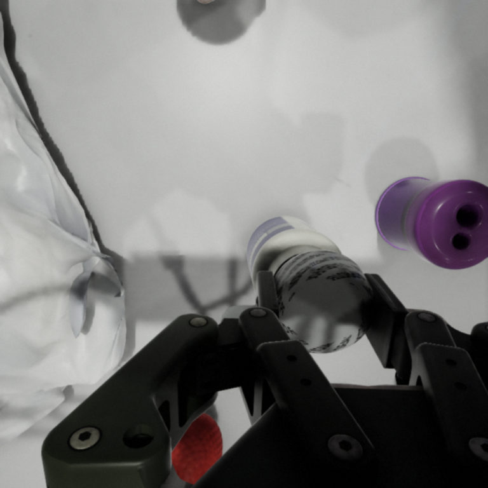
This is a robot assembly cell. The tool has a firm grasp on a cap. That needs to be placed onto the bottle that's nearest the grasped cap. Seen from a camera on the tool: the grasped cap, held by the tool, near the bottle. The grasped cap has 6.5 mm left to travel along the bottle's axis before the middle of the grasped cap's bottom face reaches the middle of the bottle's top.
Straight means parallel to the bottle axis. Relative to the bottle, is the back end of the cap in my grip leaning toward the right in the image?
No
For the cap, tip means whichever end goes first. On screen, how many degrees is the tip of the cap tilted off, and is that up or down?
12.8°, up
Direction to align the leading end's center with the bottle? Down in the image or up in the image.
Down
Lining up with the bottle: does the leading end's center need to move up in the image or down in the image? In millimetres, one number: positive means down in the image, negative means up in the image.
1.3
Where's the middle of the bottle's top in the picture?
(308, 289)
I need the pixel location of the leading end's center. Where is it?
(317, 291)
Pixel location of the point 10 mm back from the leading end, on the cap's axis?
(321, 303)
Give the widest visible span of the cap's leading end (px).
94
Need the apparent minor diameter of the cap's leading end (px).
80
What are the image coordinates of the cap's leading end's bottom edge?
(314, 329)
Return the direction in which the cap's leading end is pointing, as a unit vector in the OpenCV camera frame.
[0.01, -0.40, 0.92]
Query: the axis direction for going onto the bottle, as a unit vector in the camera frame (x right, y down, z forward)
[-0.04, -0.18, 0.98]
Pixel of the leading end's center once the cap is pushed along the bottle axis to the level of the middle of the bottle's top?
(314, 286)
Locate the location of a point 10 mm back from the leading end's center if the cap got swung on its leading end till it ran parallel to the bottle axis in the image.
(323, 298)
